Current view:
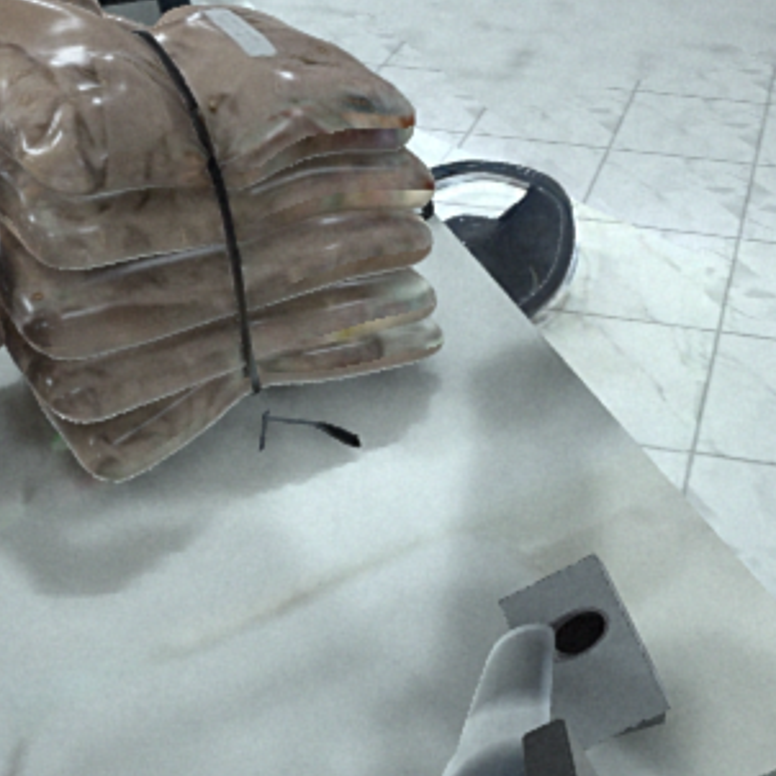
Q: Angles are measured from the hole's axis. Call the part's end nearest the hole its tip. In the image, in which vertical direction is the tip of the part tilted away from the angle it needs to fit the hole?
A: Up
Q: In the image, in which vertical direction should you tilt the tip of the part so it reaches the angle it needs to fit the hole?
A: Down
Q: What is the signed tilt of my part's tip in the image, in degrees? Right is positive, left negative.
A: -5°
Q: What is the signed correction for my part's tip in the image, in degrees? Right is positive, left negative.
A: 5°
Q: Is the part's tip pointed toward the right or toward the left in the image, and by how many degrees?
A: Toward the left, 5°
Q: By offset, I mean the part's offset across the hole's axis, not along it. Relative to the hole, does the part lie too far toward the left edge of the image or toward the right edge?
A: It lies too far toward the left edge.
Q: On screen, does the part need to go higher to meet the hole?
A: Yes
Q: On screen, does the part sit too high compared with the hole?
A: No
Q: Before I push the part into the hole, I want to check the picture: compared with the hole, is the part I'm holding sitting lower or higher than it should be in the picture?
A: lower
